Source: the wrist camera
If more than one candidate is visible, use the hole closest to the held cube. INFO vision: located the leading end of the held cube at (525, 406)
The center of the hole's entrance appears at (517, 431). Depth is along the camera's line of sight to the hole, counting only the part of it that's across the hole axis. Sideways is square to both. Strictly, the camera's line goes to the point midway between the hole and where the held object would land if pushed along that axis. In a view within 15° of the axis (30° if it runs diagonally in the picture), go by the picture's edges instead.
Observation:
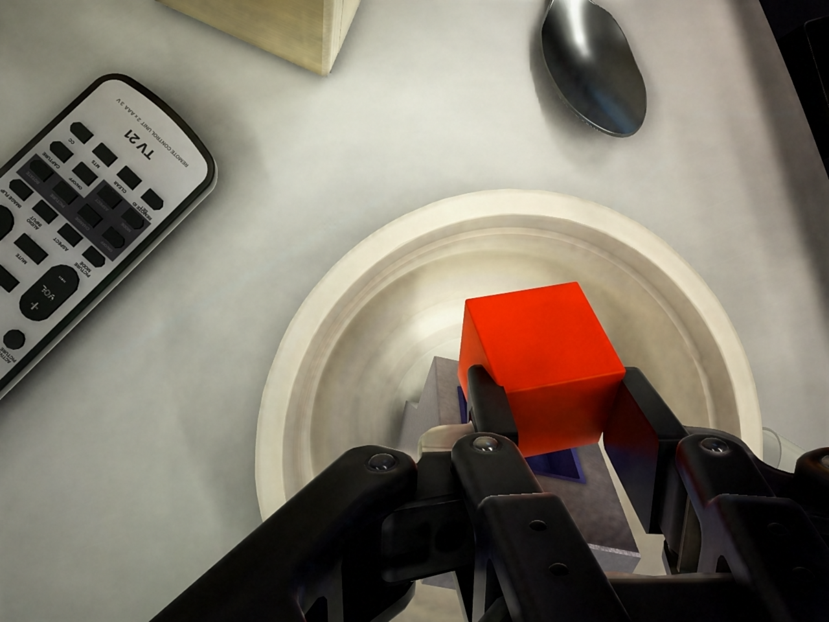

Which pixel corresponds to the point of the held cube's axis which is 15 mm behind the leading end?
(532, 370)
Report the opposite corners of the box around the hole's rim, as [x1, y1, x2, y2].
[462, 389, 580, 479]
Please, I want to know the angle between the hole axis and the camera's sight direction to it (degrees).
56 degrees
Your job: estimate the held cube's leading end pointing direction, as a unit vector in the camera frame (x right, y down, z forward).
[-0.01, 0.69, 0.72]
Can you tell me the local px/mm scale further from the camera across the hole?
2.0
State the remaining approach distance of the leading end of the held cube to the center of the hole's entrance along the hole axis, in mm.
13.2 mm
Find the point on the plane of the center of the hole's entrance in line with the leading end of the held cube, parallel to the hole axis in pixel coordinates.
(509, 445)
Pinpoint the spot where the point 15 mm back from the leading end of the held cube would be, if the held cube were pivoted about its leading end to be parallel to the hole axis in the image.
(545, 359)
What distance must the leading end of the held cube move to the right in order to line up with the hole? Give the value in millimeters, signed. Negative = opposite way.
0.7
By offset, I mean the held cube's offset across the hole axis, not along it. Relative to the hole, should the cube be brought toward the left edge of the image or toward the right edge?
It should be brought toward the right edge.
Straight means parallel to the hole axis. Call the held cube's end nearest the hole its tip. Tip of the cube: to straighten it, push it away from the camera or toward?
Toward
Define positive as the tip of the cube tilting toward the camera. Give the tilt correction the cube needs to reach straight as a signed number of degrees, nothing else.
22
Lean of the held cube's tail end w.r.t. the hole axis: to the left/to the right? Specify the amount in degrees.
left, 7 degrees
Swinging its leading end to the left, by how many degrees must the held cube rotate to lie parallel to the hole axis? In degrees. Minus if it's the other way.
7
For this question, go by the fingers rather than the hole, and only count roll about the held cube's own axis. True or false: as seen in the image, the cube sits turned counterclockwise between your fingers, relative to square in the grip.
True
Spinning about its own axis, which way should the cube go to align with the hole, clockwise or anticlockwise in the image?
It should go clockwise.
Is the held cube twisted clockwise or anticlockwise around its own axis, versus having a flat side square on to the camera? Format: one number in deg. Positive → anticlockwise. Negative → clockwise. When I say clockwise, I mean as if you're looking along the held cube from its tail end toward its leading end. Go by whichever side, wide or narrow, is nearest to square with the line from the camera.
28
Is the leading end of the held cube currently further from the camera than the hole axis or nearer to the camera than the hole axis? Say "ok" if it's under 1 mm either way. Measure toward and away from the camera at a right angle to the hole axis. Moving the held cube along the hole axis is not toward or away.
nearer
